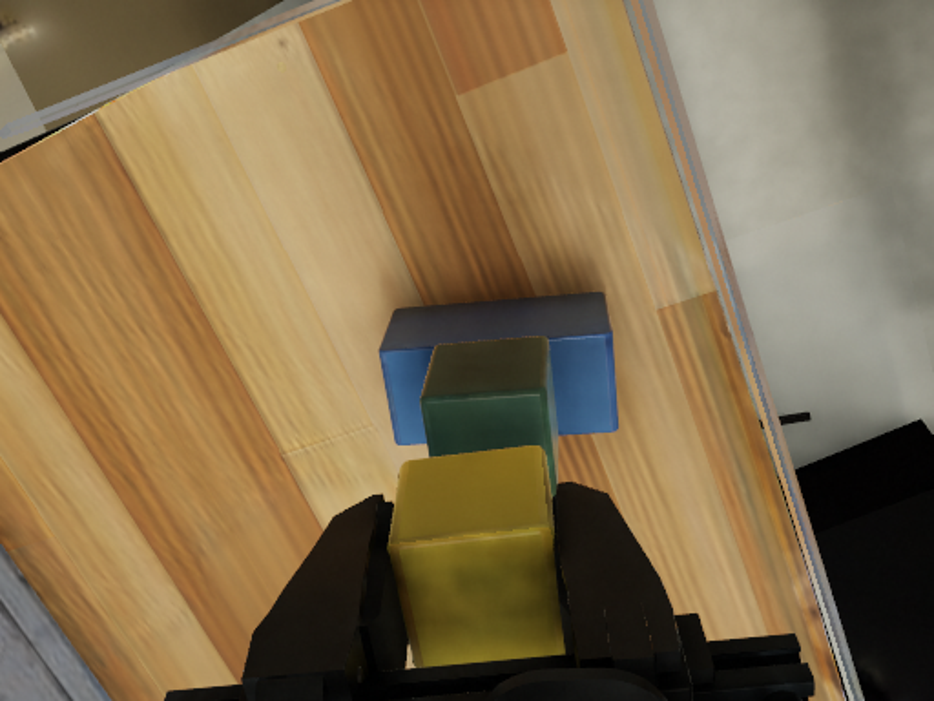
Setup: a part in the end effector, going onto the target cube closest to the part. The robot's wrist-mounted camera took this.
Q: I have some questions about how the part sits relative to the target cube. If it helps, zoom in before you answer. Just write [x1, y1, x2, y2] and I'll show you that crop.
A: [390, 351, 740, 701]
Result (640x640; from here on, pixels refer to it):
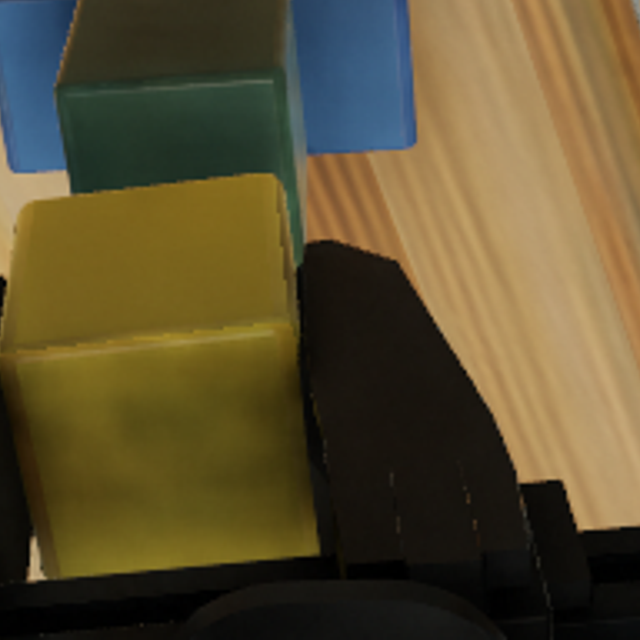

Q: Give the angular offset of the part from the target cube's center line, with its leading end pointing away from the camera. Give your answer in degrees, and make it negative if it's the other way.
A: 1

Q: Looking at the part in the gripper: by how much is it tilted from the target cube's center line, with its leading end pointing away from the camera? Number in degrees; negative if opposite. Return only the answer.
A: 1

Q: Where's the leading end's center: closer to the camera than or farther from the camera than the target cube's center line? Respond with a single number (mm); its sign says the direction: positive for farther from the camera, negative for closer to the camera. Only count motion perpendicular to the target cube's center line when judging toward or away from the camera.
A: 0.3

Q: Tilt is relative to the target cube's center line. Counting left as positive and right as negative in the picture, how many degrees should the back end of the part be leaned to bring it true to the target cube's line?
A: 4°

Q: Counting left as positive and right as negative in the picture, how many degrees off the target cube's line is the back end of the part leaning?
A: -4°

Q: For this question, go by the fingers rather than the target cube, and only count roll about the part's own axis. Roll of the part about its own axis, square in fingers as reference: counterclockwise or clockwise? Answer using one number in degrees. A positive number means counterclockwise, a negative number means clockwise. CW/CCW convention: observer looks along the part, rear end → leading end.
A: 1
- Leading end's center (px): (167, 295)
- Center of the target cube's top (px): (181, 185)
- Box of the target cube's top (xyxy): [50, 69, 307, 291]
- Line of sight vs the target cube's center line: 32 degrees
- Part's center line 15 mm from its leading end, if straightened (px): (157, 377)
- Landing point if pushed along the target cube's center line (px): (180, 186)
